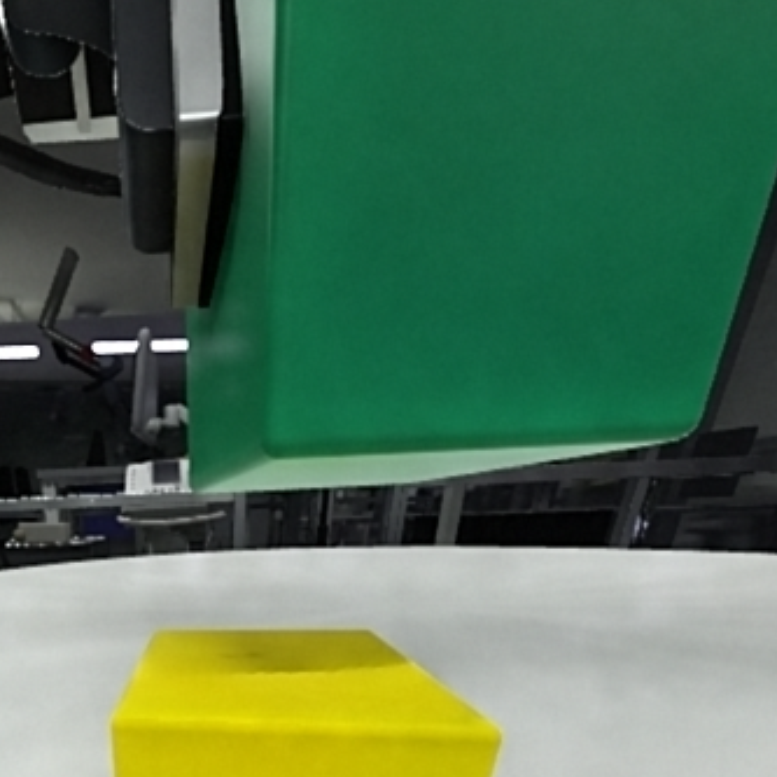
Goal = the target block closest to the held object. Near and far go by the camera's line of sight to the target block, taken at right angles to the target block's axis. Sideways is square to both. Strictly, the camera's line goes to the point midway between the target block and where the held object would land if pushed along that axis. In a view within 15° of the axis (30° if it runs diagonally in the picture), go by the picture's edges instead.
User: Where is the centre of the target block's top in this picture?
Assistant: (271, 661)
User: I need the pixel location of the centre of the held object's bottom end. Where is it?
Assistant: (364, 475)
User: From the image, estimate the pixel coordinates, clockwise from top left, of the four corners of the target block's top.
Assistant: (153, 628), (372, 627), (513, 729), (106, 716)
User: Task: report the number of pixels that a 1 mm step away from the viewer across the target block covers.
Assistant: 1.8
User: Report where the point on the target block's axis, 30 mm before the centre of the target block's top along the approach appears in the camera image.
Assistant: (282, 478)
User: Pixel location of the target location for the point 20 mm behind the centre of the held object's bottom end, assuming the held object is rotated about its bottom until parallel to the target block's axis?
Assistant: (382, 327)
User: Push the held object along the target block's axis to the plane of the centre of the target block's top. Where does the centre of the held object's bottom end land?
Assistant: (343, 651)
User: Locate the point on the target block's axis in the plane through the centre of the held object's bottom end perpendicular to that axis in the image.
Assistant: (282, 477)
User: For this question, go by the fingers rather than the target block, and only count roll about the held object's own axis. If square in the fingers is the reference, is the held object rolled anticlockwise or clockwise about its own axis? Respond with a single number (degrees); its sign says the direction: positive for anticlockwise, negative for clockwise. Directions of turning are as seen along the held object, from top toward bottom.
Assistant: 5
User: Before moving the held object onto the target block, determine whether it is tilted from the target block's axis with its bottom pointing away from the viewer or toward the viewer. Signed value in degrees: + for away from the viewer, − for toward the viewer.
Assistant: -1
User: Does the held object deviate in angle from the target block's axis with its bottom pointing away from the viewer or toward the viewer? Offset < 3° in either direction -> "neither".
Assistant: neither
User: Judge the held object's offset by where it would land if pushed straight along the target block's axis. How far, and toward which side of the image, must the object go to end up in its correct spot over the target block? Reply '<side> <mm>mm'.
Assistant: left 12mm
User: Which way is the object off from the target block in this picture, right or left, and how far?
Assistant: Right, 12 mm
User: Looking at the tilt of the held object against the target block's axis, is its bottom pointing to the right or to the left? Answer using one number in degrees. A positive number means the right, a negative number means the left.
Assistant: 1
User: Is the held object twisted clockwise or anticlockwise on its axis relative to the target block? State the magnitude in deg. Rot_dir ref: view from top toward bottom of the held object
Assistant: 13° anticlockwise
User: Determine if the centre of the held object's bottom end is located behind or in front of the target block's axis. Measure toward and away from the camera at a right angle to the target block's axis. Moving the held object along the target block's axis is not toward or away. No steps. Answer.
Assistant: Behind
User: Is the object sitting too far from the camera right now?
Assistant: Yes
